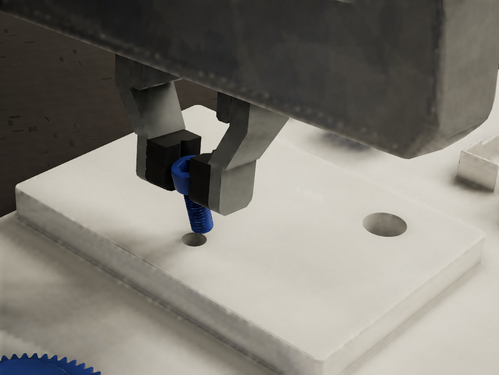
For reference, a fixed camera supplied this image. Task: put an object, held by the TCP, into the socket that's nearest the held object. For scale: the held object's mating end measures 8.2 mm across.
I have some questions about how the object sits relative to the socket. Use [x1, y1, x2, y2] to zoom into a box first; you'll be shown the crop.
[160, 170, 260, 270]
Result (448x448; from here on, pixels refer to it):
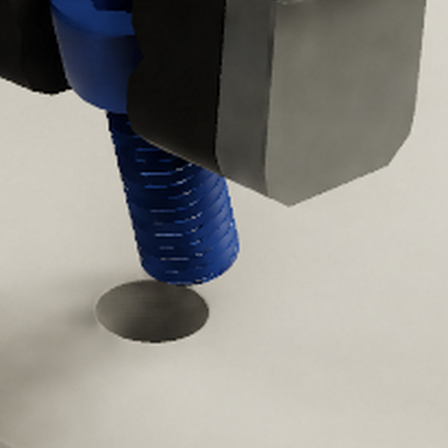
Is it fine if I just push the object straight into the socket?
Not yet. Swing the object's upper end 11 degrees to the right and 9 degrees away from the viewer, pivoting on its bottom. Shift the object 3.0 mm to the left and 2.6 mm toward the viewer. Then push it straight in.
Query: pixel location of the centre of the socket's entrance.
(152, 310)
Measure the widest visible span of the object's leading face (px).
101 px
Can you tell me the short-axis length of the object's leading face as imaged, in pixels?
65 px
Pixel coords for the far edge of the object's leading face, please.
(190, 222)
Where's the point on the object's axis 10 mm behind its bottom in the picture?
(169, 162)
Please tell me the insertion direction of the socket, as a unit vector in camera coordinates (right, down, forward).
[-0.05, 0.86, 0.51]
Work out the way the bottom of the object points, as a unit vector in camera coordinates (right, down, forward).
[0.14, 0.76, 0.63]
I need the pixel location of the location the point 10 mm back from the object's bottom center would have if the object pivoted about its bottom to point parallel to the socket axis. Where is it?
(194, 150)
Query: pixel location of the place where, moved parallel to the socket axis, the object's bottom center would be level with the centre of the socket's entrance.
(189, 293)
